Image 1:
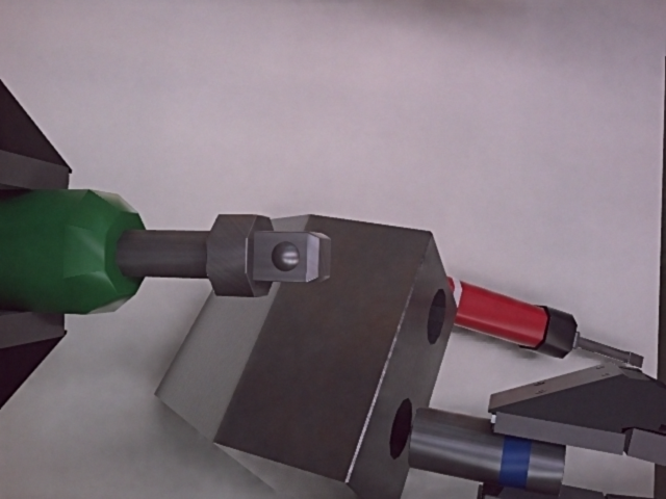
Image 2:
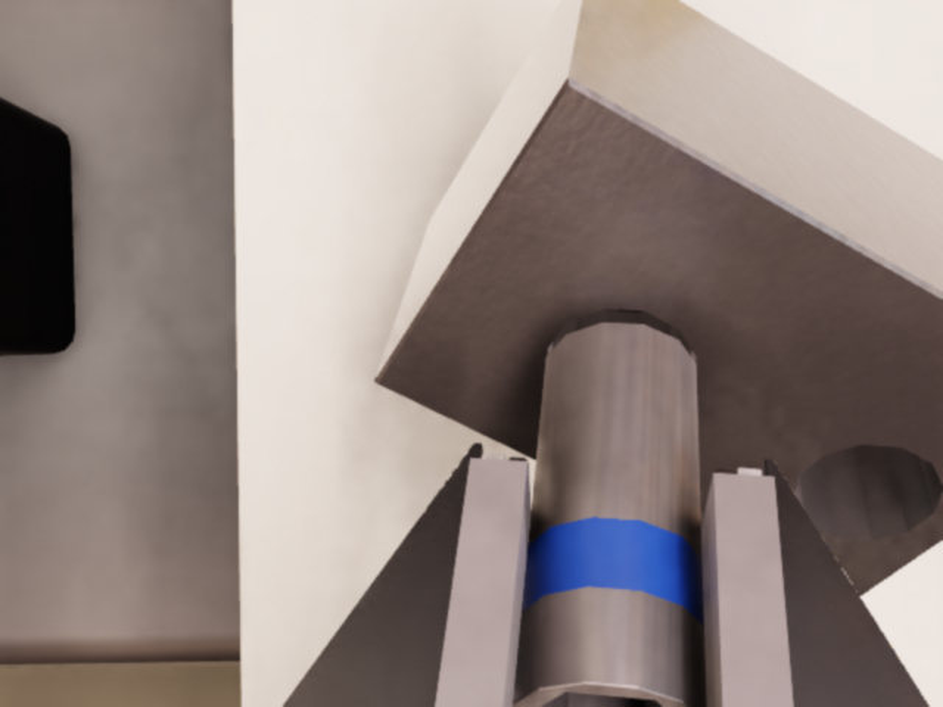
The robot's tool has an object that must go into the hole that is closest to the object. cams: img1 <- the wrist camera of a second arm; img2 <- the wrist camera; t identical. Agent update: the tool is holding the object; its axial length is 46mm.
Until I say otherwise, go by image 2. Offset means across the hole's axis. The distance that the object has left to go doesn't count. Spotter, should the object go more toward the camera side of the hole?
No
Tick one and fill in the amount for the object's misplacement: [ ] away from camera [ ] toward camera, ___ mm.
Toward camera, 4.7 mm
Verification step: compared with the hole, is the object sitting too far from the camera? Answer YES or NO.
NO
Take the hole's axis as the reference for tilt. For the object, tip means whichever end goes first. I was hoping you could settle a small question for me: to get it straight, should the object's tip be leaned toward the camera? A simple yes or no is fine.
No
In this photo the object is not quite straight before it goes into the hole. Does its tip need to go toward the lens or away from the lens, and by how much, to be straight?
Away from the lens, 10°
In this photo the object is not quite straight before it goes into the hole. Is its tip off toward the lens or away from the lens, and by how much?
Toward the lens, 10°
